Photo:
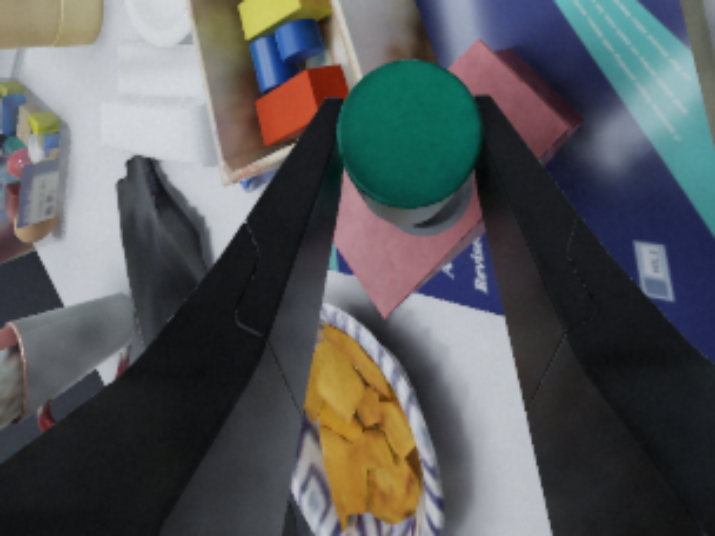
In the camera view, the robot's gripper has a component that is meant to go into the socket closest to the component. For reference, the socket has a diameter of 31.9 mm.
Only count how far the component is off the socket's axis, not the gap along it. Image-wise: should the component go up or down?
Down

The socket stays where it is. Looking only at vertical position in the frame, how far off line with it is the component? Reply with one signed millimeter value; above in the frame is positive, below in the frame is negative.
+1.7 mm

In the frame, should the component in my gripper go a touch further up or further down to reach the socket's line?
down

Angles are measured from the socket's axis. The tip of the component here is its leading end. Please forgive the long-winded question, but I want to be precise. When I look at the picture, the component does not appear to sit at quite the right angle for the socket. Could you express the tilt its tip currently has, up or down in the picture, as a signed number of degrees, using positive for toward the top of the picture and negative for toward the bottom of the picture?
-8°

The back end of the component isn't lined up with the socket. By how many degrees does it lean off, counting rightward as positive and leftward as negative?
+12°

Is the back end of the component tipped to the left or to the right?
right

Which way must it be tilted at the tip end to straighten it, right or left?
right
